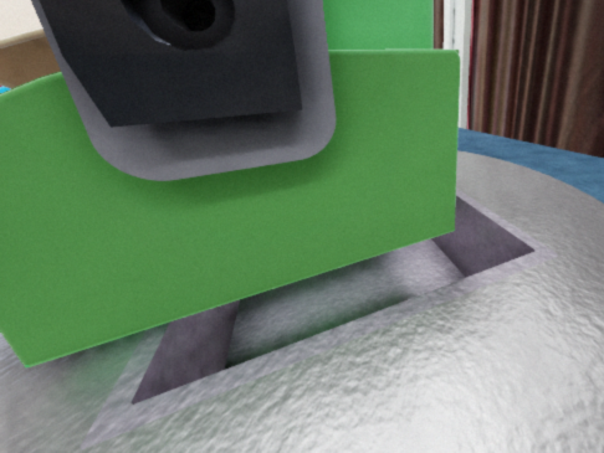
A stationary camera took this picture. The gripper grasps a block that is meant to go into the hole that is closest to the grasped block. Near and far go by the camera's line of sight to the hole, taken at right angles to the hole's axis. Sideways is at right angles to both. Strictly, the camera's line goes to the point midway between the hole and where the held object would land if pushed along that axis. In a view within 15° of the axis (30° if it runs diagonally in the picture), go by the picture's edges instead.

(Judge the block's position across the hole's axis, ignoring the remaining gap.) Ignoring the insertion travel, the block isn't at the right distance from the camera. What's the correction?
Bring it closer to the camera.

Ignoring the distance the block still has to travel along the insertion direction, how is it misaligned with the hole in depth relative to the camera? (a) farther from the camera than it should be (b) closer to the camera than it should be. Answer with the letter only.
a

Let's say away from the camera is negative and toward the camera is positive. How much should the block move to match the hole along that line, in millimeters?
+6.8 mm

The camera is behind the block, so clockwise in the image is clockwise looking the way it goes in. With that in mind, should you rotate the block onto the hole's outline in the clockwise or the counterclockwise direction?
Rotate it in the clockwise direction.

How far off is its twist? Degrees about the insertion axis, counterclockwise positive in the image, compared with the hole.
+2

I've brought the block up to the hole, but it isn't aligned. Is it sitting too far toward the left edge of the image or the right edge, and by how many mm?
The left edge, 13.8 mm

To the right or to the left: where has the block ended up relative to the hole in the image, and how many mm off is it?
To the left, 13.8 mm
